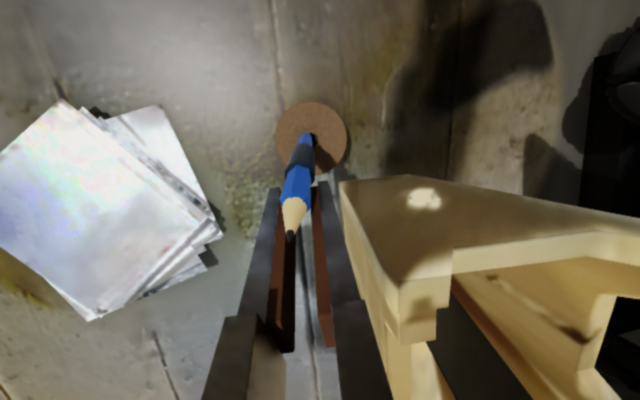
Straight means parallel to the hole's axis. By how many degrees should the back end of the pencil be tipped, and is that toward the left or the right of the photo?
5°, toward the right.
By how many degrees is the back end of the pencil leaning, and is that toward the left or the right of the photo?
5°, toward the left.
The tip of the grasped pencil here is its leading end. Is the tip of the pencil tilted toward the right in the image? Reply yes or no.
yes
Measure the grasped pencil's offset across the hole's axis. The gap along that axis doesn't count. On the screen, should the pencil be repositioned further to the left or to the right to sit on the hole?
It should be repositioned further to the right.
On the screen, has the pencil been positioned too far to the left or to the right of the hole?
It has been positioned too far to the left.
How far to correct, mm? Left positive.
-4.2 mm
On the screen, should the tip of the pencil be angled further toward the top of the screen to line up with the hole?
No
